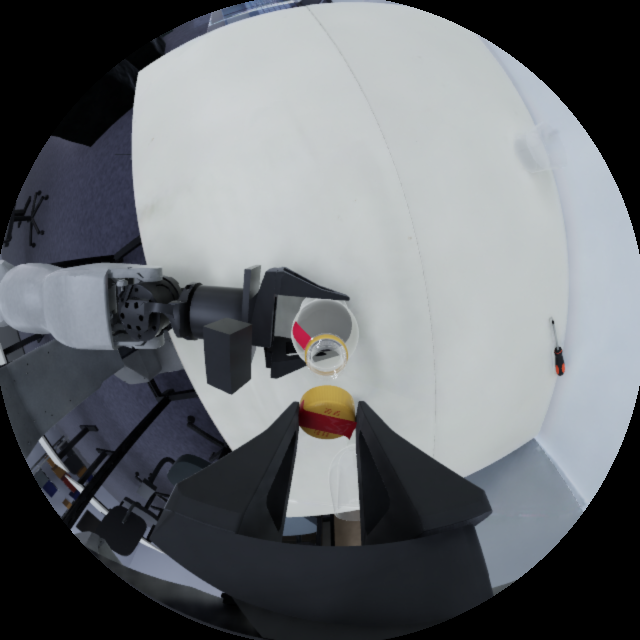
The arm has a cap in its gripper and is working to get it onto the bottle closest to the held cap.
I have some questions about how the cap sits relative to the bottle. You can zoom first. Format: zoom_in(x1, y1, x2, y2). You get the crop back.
zoom_in(290, 330, 430, 470)
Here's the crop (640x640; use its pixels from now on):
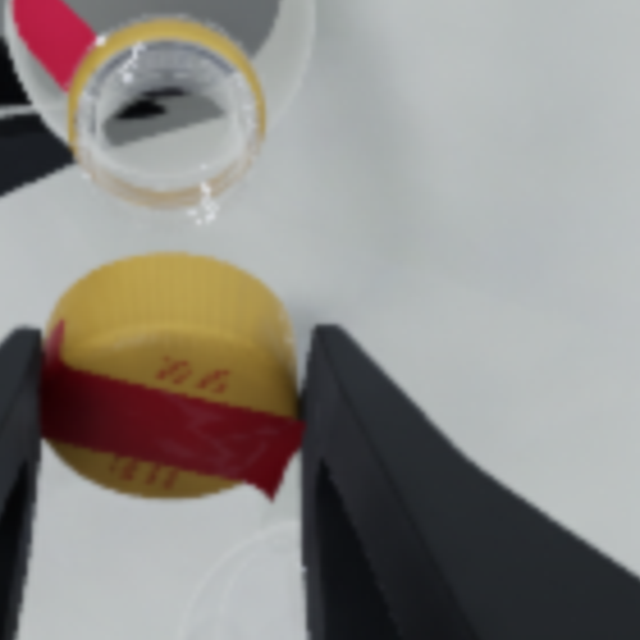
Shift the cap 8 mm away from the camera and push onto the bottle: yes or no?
No. That move goes the wrong way. Tilt the cap's rear end 5.5 degrees towards the camera, pivoting on its leading end. Move the cap 8 mm towards the camera. Then push it straight on.
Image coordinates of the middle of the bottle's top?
[169, 158]
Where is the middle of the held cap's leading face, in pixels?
[169, 348]
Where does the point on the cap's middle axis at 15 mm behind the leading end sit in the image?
[167, 441]
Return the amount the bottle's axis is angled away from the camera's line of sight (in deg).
27.7 degrees
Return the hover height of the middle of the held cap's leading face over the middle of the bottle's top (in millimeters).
33 mm
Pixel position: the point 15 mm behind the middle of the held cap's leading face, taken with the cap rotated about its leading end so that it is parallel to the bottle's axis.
[171, 432]
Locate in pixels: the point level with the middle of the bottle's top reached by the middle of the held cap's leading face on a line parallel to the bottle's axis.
[165, 208]
